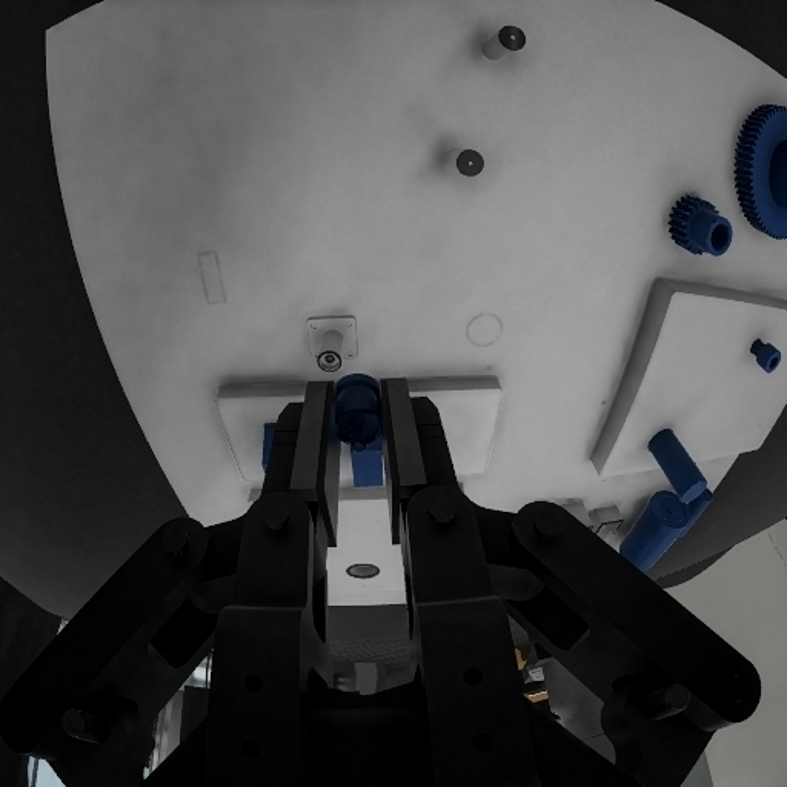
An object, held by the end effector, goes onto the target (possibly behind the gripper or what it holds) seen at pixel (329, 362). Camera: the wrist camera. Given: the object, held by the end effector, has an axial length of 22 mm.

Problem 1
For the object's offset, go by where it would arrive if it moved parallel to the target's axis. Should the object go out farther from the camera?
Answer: Yes
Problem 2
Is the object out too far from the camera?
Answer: No
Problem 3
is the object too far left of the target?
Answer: no
